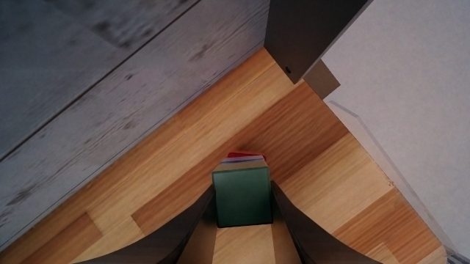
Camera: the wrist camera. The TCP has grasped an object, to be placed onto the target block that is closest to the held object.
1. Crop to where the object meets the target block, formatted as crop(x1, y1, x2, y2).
crop(210, 130, 310, 230)
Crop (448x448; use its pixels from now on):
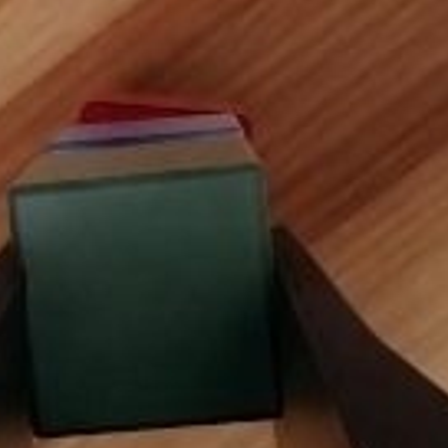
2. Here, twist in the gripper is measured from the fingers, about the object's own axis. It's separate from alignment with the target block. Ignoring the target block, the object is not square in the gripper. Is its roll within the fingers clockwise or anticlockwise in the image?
Anticlockwise
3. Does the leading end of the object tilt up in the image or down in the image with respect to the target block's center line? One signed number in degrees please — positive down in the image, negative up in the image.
-0.8
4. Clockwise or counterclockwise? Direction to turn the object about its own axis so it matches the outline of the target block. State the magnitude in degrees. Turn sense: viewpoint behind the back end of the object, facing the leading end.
clockwise, 1.2 deg
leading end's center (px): x=151, y=248
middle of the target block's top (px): x=151, y=236
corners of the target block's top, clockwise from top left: x=43, y=143, x=244, y=127, x=262, y=330, x=59, y=344
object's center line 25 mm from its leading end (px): x=147, y=294
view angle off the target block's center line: 11.0 deg
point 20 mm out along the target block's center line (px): x=147, y=266
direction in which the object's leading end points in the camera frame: [0.05, 0.00, 1.00]
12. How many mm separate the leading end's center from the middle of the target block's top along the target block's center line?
Hard to tell from nearly end-on: about 1 to 18 mm. A side view would settle it.
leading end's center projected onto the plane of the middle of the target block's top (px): x=153, y=237
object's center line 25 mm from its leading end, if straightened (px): x=145, y=291
